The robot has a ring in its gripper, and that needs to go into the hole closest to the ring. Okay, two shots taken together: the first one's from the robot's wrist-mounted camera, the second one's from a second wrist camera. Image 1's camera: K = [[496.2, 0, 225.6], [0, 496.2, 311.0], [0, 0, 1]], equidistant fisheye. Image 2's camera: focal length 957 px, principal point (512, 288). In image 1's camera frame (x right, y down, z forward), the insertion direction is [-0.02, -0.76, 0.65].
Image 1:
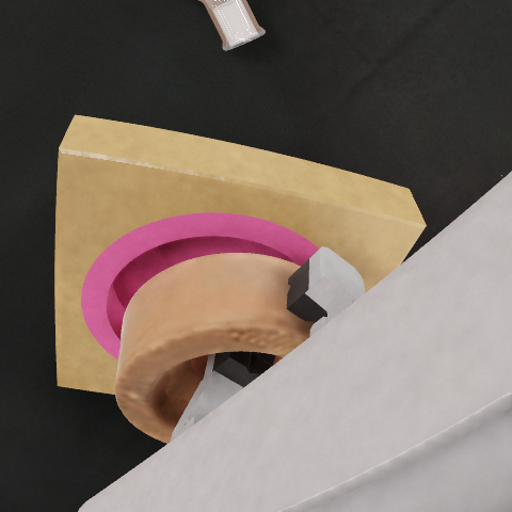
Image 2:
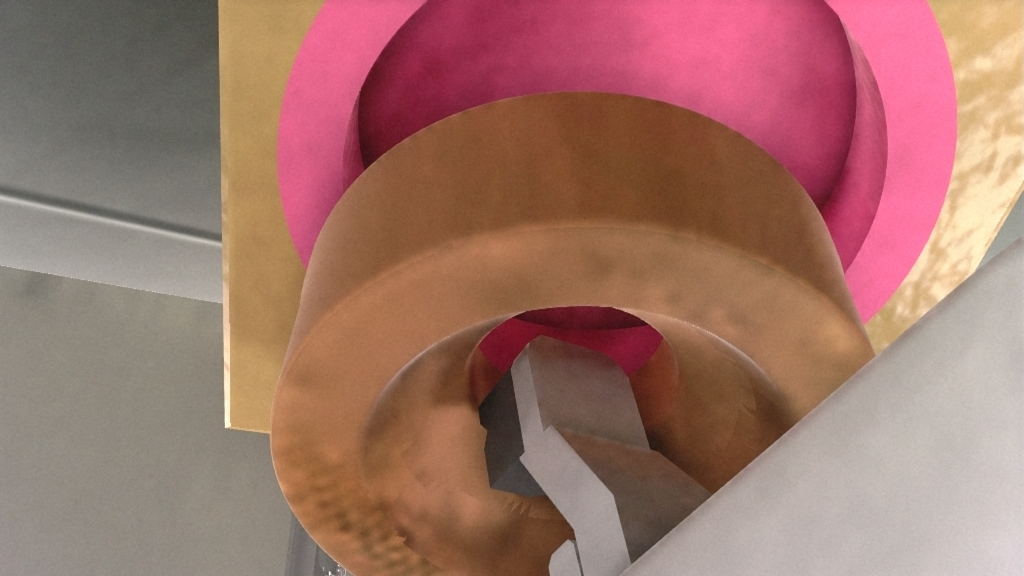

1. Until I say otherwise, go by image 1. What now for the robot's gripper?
Move the ring 7.8 mm left and 10.8 mm farther from the camera. Then slide it straight in.
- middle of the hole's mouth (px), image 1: (212, 316)
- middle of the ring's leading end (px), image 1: (233, 332)
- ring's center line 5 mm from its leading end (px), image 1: (233, 343)
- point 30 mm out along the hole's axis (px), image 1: (212, 380)
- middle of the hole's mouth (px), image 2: (611, 199)
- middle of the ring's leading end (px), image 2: (569, 322)
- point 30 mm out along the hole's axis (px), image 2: (626, 321)
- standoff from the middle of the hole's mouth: 16.7 mm
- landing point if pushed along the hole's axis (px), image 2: (565, 257)
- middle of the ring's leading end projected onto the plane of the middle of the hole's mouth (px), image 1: (232, 298)

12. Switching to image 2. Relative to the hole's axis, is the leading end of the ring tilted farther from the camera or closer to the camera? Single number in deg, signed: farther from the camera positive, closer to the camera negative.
-1.0
